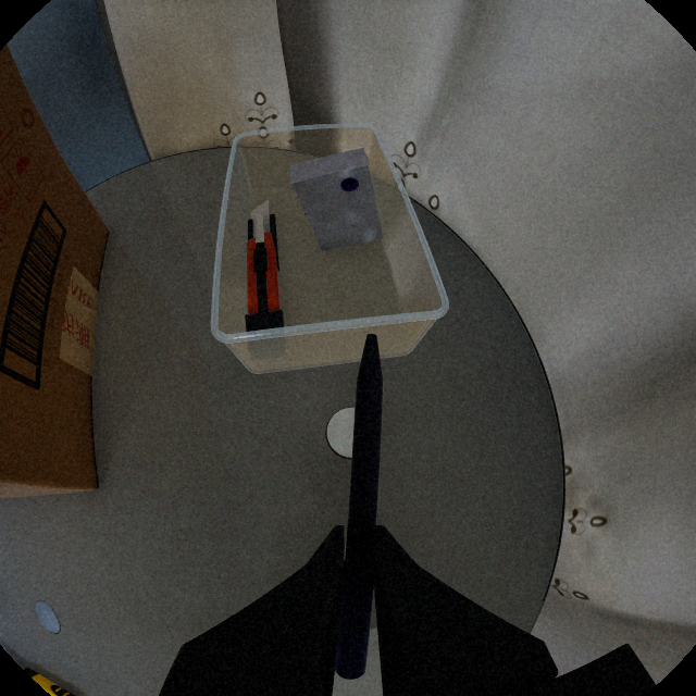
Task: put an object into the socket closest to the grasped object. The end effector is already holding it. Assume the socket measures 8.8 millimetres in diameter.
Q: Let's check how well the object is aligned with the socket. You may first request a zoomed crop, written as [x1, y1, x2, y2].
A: [160, 110, 500, 450]
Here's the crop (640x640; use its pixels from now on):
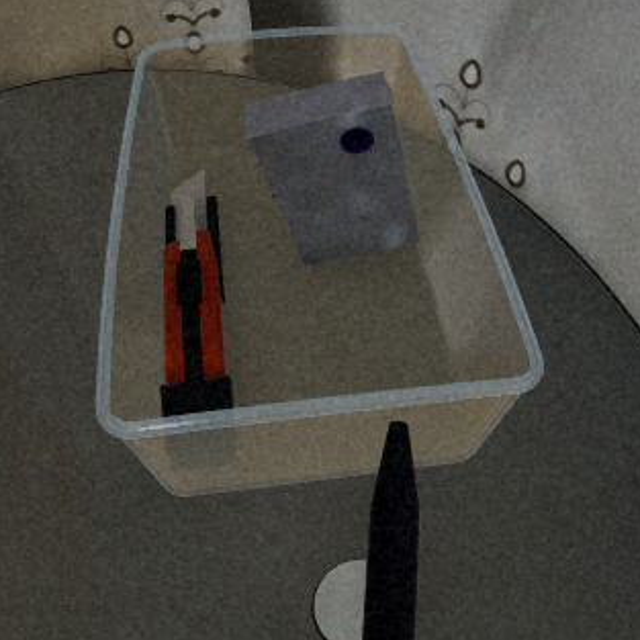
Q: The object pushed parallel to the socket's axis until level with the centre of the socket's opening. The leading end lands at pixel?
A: (355, 136)
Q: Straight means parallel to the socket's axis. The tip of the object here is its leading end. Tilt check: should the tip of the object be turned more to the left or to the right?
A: left
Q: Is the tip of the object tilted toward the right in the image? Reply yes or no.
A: yes
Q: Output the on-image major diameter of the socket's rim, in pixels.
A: 30 px
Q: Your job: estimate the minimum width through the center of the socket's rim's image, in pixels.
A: 22 px
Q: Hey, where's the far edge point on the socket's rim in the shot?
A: (358, 151)
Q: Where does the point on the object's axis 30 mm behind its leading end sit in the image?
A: (392, 565)
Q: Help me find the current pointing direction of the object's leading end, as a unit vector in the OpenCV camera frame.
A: [0.06, -0.93, 0.36]
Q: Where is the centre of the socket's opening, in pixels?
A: (356, 140)
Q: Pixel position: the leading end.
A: (398, 420)
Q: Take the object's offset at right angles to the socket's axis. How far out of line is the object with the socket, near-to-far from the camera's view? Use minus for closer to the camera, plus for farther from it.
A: -1.6 mm
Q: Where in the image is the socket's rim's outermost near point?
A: (354, 129)
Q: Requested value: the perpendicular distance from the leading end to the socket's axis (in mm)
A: 1.7 mm
